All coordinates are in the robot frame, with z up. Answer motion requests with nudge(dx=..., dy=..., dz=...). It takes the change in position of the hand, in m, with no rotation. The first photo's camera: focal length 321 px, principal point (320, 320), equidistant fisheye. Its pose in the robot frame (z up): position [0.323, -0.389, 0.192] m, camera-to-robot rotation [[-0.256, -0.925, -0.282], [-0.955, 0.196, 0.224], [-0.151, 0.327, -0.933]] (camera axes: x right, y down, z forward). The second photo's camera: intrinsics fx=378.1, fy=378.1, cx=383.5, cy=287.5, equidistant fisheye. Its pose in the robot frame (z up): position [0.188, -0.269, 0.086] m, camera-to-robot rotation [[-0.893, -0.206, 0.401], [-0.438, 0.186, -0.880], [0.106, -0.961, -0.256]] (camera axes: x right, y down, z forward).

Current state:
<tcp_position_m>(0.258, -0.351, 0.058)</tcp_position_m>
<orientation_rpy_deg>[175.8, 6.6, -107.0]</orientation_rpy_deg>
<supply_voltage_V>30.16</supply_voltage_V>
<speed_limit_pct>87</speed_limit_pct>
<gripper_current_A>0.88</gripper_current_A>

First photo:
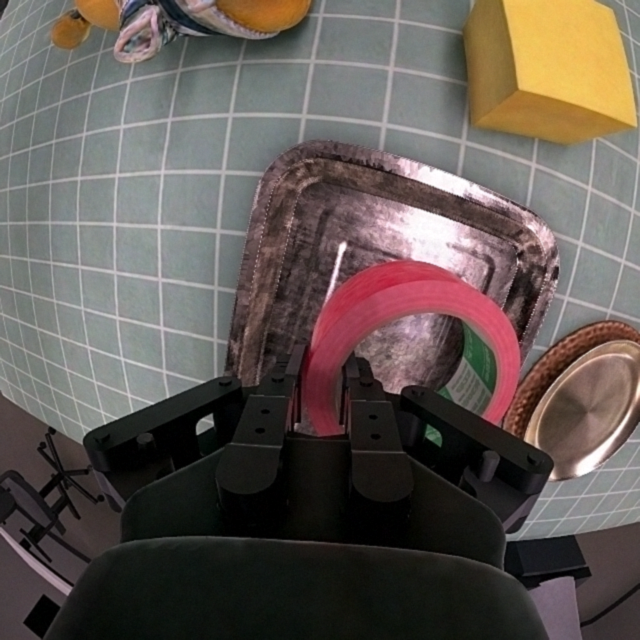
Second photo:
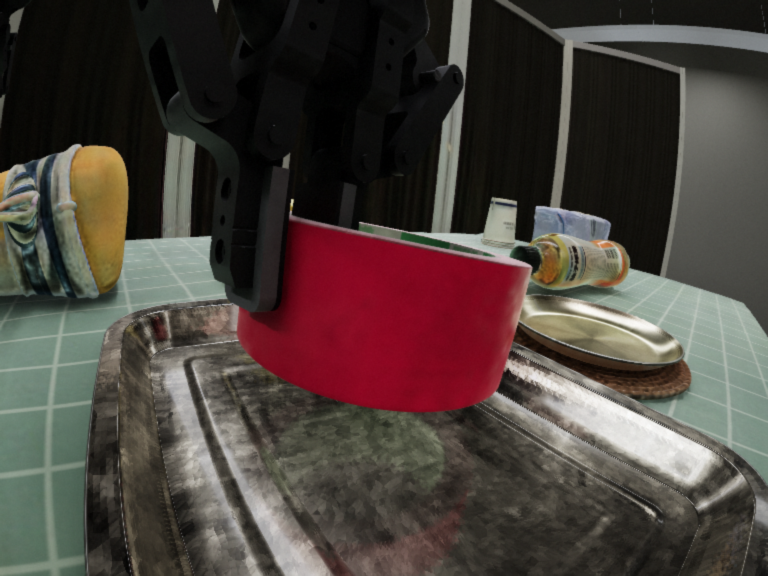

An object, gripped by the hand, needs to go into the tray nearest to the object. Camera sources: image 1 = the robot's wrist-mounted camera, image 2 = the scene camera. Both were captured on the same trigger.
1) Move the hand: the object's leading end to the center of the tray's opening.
nudge(dx=-0.019, dy=0.023, dz=-0.011)
